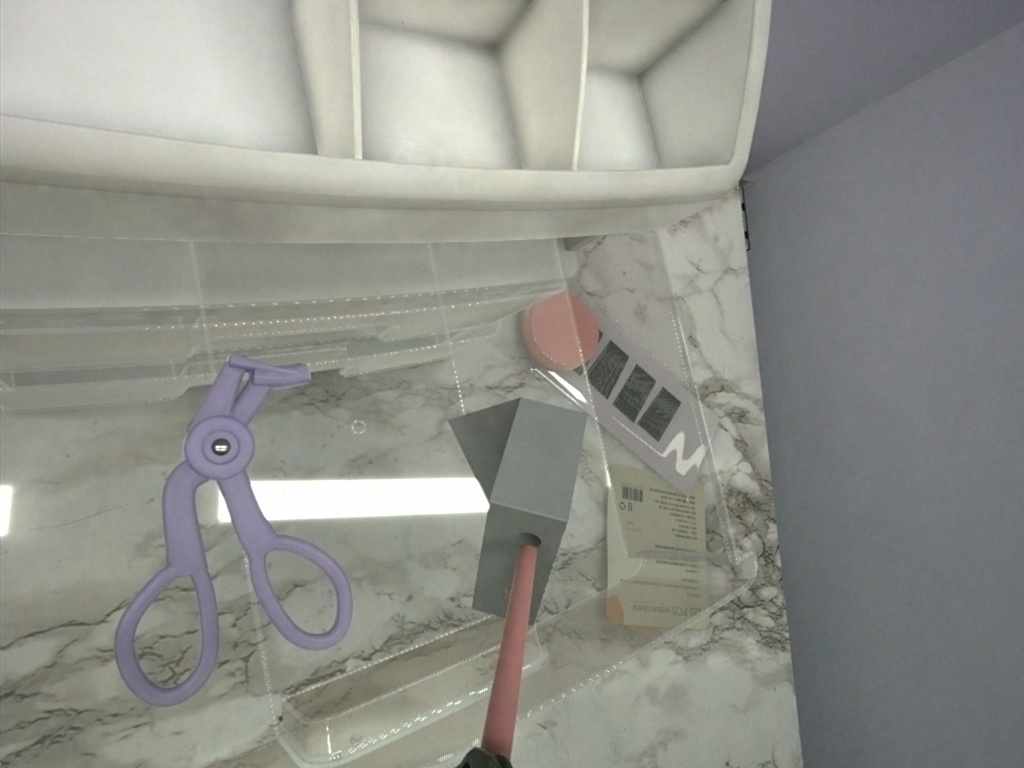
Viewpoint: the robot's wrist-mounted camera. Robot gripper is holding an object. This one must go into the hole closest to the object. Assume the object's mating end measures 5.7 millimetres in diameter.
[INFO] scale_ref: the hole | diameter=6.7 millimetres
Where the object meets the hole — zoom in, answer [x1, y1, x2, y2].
[410, 500, 580, 670]
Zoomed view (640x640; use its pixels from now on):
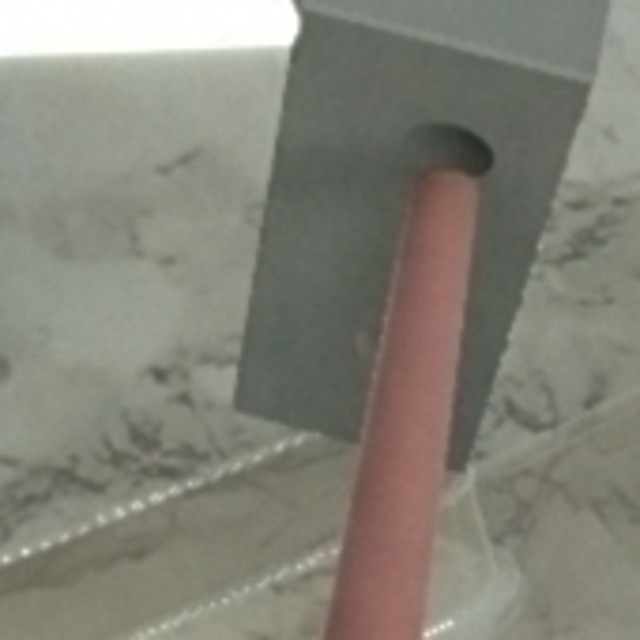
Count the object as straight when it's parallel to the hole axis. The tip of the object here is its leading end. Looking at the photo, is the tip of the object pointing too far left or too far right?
It's pointing too far left.
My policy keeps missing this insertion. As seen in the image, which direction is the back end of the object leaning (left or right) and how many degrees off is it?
Right, 3 degrees
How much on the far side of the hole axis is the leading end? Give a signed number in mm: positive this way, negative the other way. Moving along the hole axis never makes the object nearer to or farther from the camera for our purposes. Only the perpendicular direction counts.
1.5
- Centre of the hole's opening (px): (448, 151)
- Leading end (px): (446, 179)
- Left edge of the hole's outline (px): (402, 139)
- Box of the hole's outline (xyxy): [402, 122, 494, 178]
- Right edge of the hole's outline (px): (494, 162)
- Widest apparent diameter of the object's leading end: 66 px
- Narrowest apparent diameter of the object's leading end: 37 px
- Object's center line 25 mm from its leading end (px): (392, 515)
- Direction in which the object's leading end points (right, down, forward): [0.16, -0.66, 0.73]
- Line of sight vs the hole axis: 57 deg
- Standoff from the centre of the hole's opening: 1.3 mm
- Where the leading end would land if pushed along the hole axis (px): (450, 164)
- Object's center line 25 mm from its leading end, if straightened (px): (369, 511)
